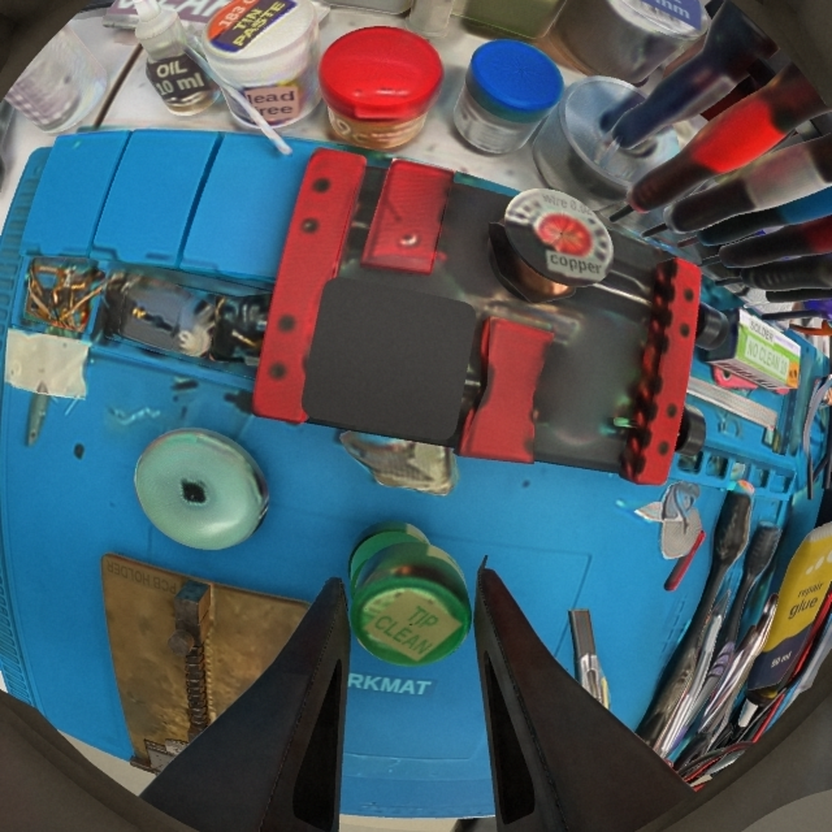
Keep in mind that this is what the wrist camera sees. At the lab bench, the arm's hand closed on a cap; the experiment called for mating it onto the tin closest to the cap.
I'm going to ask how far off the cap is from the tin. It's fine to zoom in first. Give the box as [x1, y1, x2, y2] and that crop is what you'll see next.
[310, 500, 540, 730]
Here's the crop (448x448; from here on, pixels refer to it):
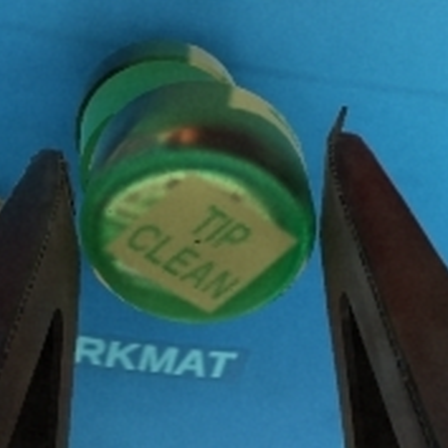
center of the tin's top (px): (169,174)
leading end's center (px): (198,176)
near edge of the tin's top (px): (152,95)
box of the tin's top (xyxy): [79, 94, 257, 247]
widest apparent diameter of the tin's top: 180 px
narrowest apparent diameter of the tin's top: 153 px
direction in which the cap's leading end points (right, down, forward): [0.00, -0.10, 1.00]
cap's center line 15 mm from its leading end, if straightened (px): (212,231)
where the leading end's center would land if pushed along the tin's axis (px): (194,160)
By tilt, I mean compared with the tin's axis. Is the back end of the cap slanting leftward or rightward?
It slants leftward.
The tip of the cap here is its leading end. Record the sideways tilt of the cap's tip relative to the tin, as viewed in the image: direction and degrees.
Right, 7°
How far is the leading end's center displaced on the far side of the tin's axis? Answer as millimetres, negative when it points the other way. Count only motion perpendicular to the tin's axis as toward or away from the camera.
-2
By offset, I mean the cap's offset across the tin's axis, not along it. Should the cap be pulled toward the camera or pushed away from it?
pushed
